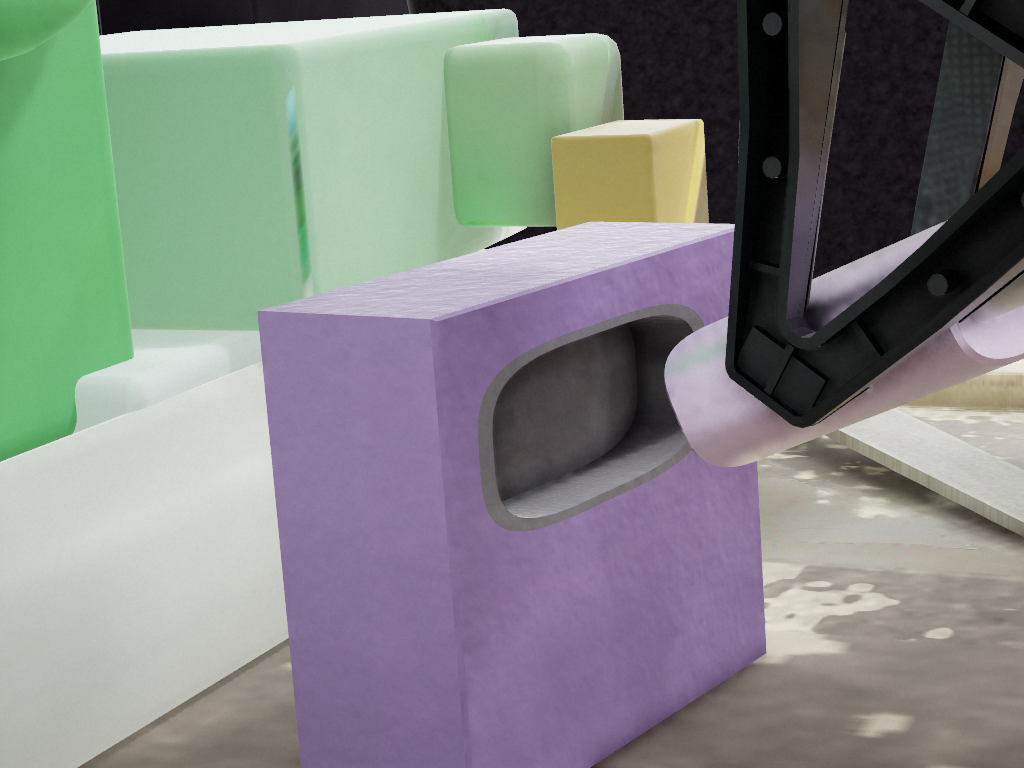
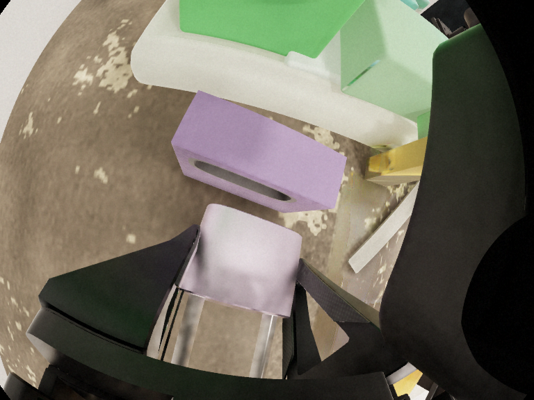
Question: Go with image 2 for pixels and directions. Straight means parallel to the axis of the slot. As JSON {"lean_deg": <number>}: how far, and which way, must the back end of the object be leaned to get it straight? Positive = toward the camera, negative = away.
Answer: {"lean_deg": -22.6}

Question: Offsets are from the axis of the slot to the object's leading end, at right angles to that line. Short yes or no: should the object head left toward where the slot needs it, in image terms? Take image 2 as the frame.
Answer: Yes

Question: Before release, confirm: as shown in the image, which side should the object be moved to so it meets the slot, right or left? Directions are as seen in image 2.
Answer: Left

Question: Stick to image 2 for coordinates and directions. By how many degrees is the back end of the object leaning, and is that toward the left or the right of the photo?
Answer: 3.3°, toward the right.
